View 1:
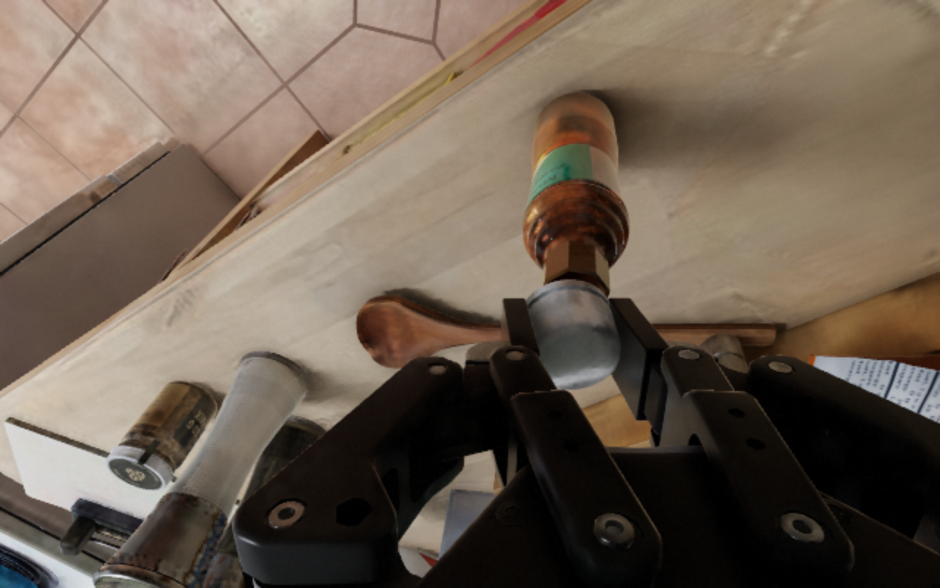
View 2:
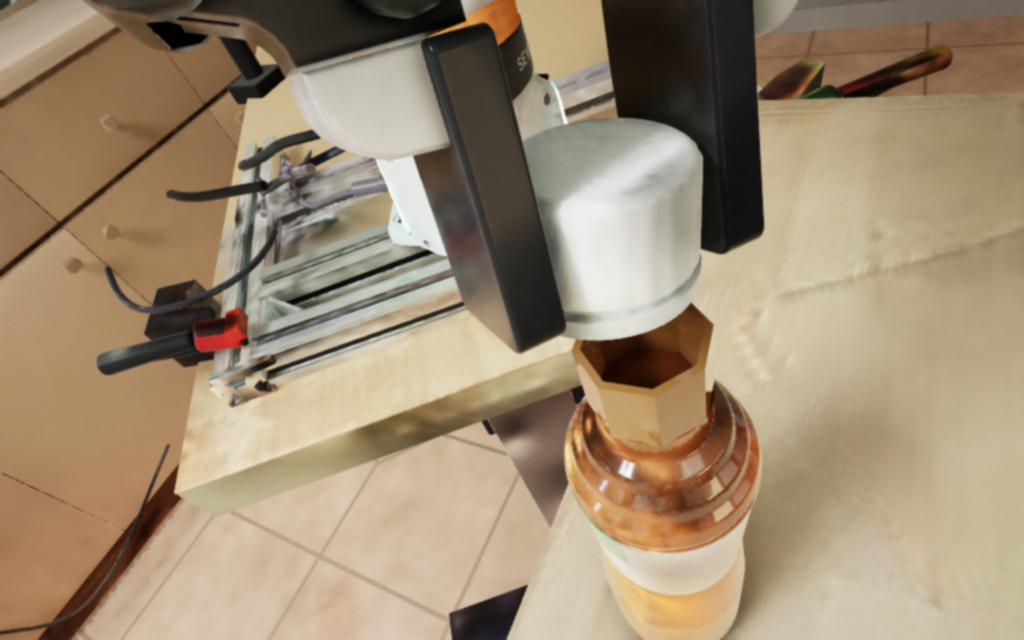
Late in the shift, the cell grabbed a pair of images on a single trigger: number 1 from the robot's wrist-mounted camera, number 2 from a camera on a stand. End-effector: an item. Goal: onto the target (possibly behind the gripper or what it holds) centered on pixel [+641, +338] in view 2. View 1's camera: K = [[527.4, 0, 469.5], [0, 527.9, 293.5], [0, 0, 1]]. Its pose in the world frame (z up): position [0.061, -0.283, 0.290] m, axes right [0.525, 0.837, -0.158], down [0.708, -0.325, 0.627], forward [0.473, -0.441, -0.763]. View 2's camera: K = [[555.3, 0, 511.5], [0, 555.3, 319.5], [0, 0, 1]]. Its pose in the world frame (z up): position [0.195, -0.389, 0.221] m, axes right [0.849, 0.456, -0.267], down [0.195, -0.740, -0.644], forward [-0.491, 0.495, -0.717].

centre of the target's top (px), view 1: (574, 295)
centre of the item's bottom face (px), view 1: (564, 316)
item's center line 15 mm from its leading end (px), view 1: (572, 347)
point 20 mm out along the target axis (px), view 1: (573, 335)
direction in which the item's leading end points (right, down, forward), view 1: [-0.01, -0.59, 0.81]
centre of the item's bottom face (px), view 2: (600, 276)
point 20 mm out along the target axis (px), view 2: (627, 253)
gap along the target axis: 15 mm
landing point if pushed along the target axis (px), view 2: (613, 338)
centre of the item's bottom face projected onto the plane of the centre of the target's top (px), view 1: (565, 287)
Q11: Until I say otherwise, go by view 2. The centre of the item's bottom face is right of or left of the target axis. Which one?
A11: left
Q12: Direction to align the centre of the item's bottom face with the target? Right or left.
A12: right
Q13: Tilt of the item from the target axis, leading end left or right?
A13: left
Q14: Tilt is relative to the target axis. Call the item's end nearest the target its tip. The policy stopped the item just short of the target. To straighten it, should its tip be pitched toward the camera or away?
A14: Its tip should be pitched away from the camera.
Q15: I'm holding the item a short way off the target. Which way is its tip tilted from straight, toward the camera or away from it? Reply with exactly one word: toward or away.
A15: toward
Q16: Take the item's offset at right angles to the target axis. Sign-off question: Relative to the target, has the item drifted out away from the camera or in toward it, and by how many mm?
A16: Out away from the camera, 1 mm
